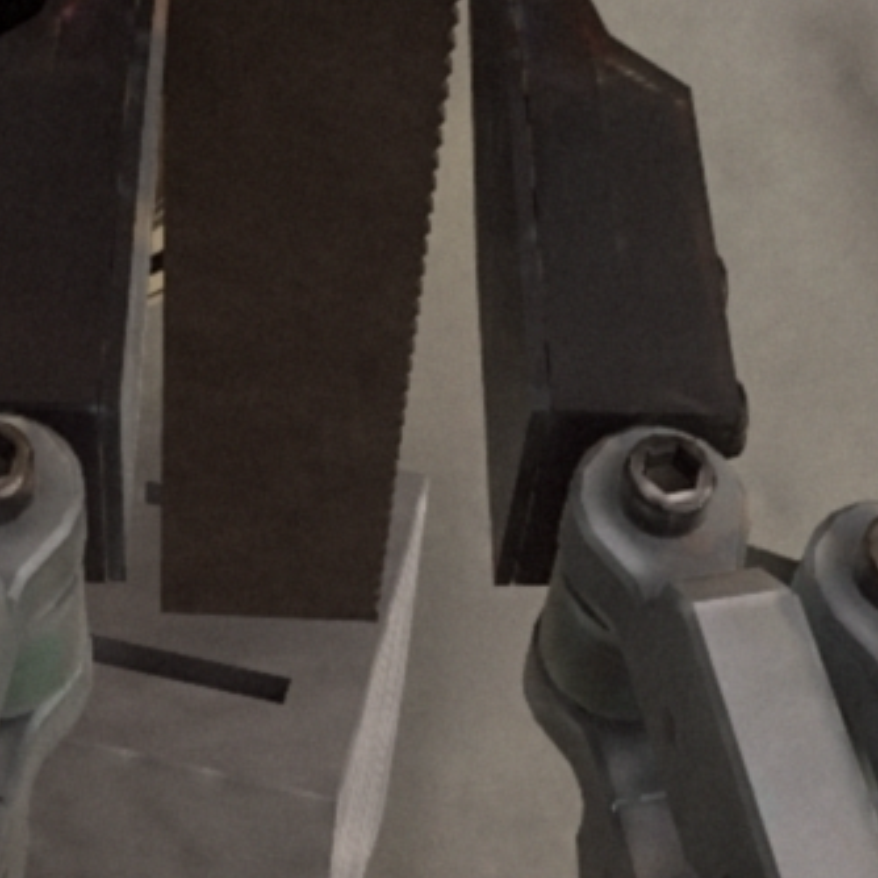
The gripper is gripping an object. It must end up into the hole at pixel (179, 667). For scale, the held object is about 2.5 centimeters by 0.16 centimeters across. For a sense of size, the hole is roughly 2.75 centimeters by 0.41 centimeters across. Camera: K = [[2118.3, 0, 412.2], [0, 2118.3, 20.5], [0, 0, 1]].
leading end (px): (269, 611)
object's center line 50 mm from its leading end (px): (289, 339)
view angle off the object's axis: 31 degrees
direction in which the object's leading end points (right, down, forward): [-0.09, 0.73, 0.68]
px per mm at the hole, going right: 8.1
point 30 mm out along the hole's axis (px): (186, 492)
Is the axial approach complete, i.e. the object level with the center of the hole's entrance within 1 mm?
no
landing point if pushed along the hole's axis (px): (260, 731)
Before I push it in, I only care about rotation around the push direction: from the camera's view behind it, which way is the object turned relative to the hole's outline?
Counterclockwise
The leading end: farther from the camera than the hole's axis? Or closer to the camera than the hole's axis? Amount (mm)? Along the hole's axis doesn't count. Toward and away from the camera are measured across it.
closer, 9 mm
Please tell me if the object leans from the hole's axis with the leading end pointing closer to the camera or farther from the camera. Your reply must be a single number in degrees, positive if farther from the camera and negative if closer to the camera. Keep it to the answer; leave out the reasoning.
10
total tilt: 10 degrees
